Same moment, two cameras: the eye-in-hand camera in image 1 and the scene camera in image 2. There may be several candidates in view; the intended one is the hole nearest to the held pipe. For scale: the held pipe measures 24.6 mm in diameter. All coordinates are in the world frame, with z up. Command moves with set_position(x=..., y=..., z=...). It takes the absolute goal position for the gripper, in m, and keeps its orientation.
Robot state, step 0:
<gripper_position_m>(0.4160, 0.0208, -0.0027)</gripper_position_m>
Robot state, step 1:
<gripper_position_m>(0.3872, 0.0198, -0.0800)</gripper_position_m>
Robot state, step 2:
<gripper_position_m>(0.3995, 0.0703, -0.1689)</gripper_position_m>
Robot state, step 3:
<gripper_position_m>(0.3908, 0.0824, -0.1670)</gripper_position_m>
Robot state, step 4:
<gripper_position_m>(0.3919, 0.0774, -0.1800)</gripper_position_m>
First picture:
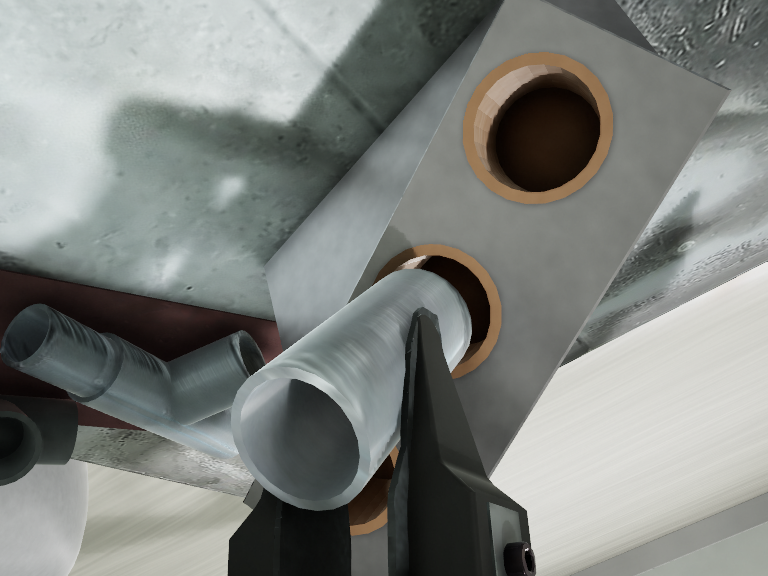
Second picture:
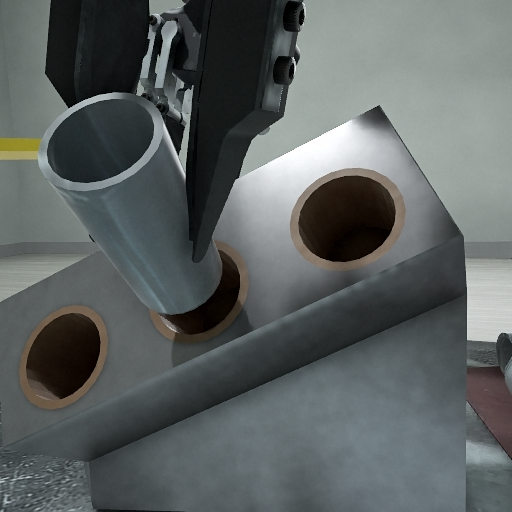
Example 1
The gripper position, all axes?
(0.3919, 0.0774, -0.1800)
